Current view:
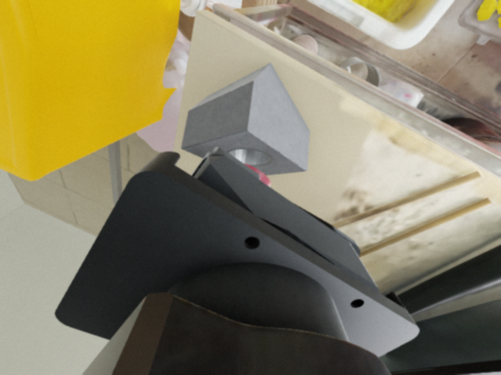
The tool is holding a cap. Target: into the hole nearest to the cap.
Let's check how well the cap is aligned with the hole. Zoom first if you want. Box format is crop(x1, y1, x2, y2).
crop(210, 120, 310, 220)
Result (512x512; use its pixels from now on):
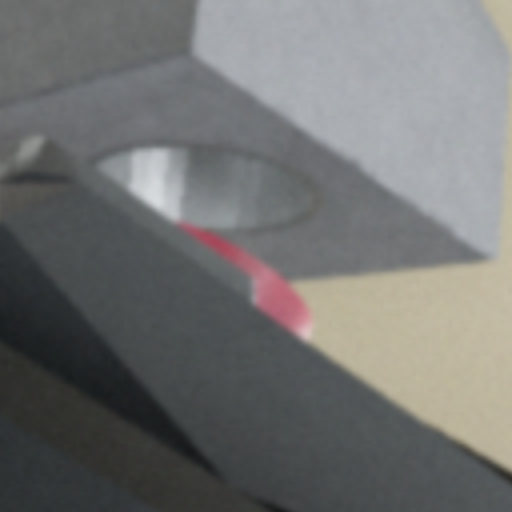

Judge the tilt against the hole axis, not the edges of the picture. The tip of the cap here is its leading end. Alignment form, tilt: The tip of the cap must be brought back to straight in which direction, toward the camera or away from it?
The tip must be brought back 4.0° toward the camera.

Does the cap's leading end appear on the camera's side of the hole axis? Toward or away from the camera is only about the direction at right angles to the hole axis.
Yes

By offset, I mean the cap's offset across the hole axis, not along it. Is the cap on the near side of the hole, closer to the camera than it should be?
Yes

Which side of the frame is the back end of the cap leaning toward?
Left

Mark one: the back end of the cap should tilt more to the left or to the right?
right

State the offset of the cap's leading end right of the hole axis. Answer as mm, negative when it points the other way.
+2.9

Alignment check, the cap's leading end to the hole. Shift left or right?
Left
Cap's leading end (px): x=208, y=278
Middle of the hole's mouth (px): x=200, y=192
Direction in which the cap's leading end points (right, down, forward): [0.46, -0.84, 0.28]
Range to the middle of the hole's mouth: 18.3 cm
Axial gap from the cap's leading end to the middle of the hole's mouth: 17.6 mm
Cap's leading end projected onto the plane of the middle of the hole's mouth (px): x=222, y=167
